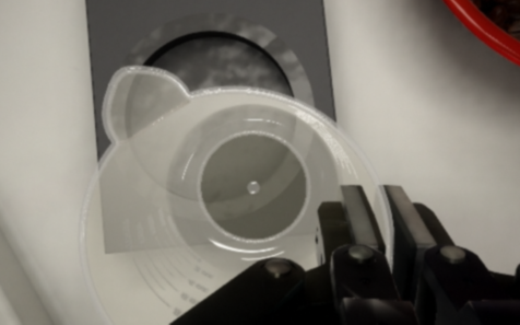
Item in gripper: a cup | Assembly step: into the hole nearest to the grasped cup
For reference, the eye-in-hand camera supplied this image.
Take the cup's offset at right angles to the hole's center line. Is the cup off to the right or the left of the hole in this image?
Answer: The right
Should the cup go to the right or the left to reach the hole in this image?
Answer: The left
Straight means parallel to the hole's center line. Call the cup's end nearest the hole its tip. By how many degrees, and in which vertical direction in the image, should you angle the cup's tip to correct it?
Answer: 11° down
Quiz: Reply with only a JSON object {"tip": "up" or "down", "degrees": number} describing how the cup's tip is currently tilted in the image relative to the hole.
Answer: {"tip": "up", "degrees": 11}
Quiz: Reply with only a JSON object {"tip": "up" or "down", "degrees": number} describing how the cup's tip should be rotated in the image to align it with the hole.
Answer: {"tip": "down", "degrees": 11}
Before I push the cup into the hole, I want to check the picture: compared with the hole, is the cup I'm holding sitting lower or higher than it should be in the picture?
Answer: lower
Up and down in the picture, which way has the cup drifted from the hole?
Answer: Down
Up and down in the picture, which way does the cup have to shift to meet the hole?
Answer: Up
